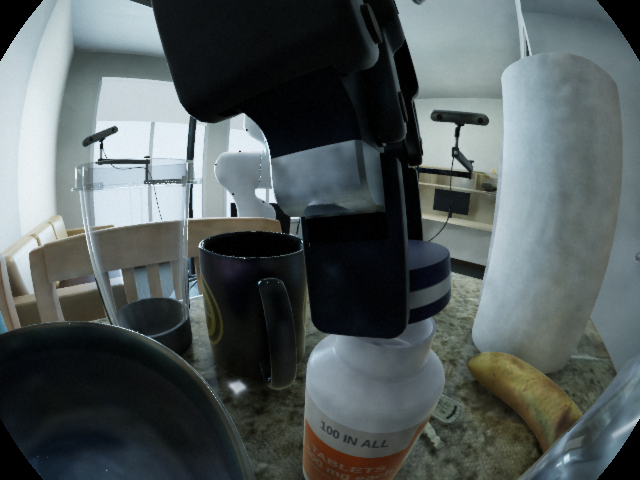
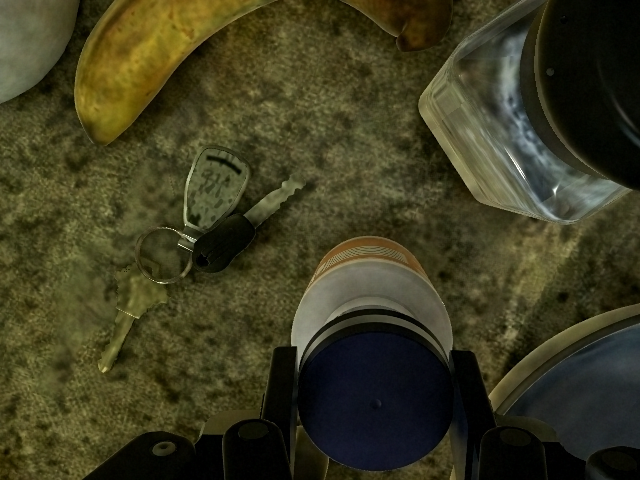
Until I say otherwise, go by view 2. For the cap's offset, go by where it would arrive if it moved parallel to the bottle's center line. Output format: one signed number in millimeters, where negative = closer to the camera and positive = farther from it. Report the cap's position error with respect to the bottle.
2.4
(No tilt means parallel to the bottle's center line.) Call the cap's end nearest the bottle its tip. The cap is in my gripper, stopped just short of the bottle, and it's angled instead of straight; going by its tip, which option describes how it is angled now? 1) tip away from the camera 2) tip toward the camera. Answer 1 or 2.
2
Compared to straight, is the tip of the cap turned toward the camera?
Yes
